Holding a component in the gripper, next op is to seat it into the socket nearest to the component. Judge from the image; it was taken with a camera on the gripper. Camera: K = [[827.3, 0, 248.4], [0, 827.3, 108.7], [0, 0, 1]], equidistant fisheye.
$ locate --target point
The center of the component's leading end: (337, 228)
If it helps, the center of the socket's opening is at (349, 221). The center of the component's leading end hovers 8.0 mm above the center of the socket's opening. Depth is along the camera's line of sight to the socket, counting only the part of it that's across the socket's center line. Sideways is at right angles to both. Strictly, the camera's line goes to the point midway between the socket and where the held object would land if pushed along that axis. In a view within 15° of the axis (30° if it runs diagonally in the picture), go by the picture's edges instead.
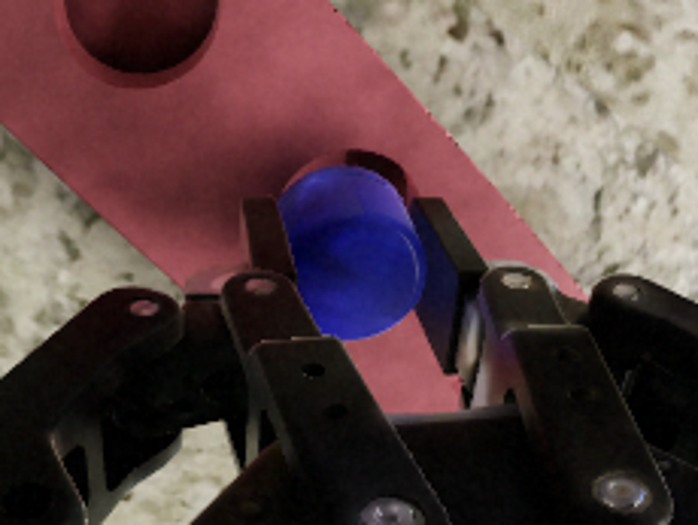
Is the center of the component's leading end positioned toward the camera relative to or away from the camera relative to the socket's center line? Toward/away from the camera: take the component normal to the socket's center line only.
Toward
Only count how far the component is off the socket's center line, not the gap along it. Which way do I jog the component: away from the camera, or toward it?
away
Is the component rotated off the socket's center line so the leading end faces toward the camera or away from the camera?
Toward
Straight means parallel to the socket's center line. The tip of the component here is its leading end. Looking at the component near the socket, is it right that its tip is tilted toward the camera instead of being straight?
Yes
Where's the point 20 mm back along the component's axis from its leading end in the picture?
(352, 277)
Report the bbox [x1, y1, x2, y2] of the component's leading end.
[267, 164, 405, 287]
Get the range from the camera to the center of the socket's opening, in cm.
19.0 cm
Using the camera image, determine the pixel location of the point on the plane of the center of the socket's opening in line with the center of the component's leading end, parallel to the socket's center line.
(331, 214)
